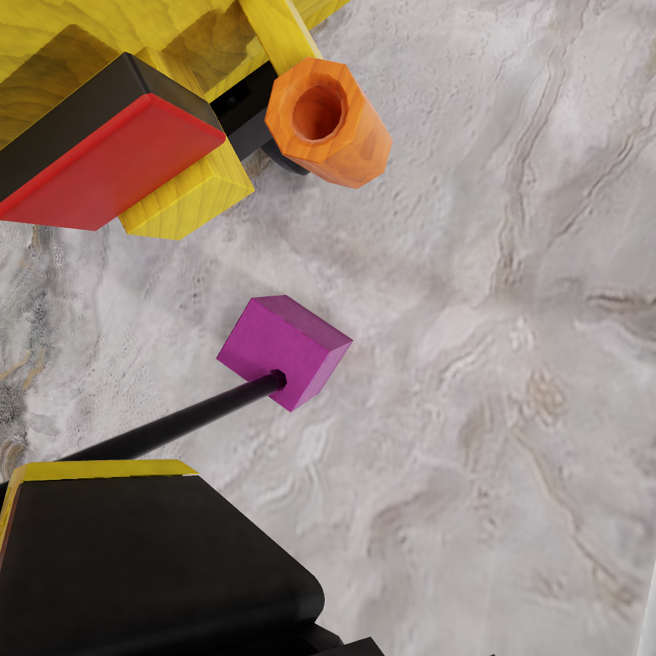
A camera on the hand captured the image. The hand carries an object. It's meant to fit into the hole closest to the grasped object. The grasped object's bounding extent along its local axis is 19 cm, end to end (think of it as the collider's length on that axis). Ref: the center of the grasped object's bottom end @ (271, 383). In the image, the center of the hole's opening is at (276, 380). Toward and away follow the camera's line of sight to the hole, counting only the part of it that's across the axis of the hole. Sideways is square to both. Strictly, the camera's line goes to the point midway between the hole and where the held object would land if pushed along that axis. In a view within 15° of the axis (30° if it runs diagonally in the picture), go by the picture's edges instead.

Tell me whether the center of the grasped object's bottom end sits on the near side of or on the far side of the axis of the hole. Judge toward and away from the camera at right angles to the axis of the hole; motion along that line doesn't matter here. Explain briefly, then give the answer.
Leading end at (271, 383), hole at (276, 380)
Gap along the axis ≈ 1.8 mm
Pushed straight in, it lands at (272, 382)
Its miss has a component of 4.0 px to the far side
Scale that way ≈ 2.19 px/mm
Offset = 4.0 / 2.19 = 1.8 mm
So: Far side

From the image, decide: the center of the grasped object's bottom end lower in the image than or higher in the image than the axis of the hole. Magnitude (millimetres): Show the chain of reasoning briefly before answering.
Leading end at (271, 383), hole at (276, 380)
Gap along the axis ≈ 1.8 mm
Pushed straight in, it lands at (272, 382)
Its miss has a component of 0.3 px toward the bottom of the picture
Scale that way ≈ 2.35 px/mm
Offset = 0.3 / 2.35 = 0.1 mm
So: 0.1 mm lower

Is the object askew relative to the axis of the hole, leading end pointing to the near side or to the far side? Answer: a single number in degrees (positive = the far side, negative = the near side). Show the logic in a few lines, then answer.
If it were straight, the object would be seen about 22° from end-on
It's seen about 29° from end-on
Its back end leans 29 - 22 = 7° to the far side, so its leading end points to the near side
So: -7

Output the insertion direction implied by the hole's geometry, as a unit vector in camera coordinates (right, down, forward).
[0.30, -0.10, 0.95]

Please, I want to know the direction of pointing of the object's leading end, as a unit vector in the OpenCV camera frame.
[0.41, -0.14, 0.90]
